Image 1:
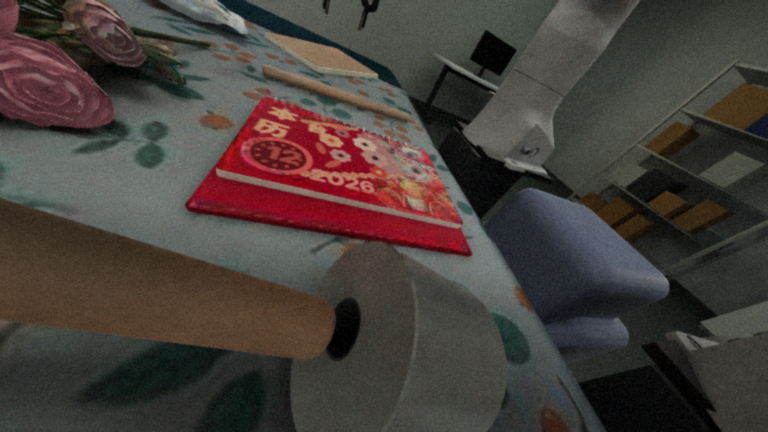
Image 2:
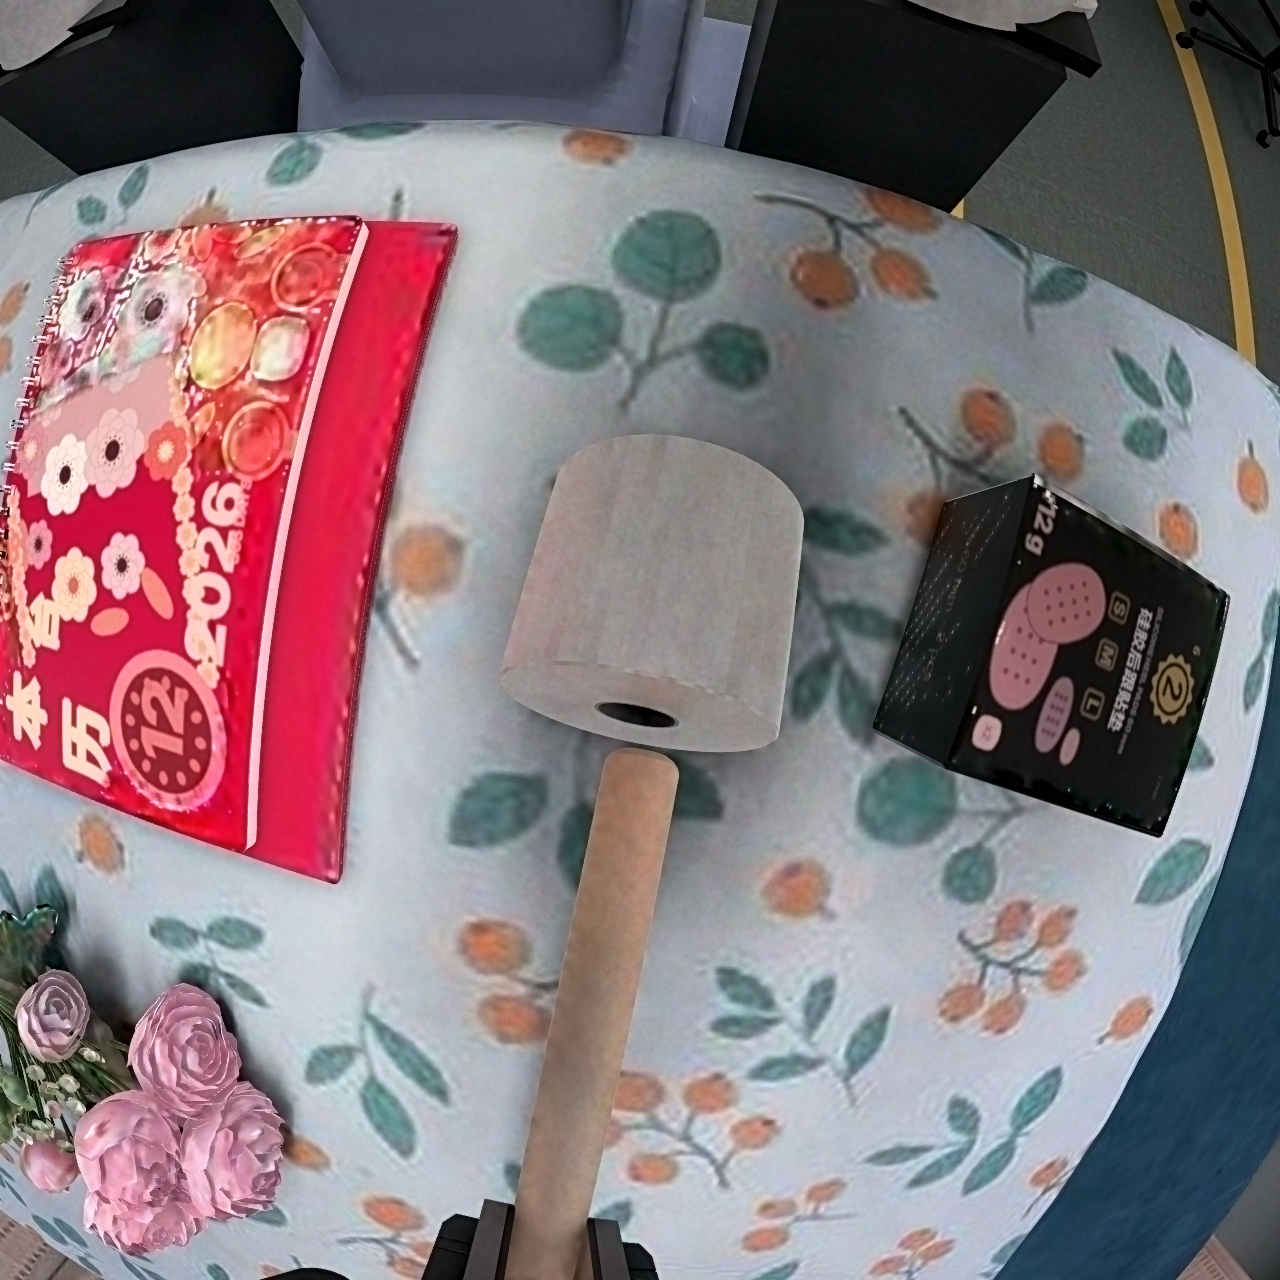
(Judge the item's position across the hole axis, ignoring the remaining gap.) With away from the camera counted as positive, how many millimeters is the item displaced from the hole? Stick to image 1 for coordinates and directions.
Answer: -4 mm
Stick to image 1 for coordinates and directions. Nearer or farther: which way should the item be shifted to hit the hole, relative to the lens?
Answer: Farther
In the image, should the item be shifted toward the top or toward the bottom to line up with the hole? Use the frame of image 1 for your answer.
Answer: Toward the top
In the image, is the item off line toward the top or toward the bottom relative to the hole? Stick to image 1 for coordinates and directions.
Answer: Toward the bottom
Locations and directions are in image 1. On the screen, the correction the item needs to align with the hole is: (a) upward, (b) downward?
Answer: (a) upward
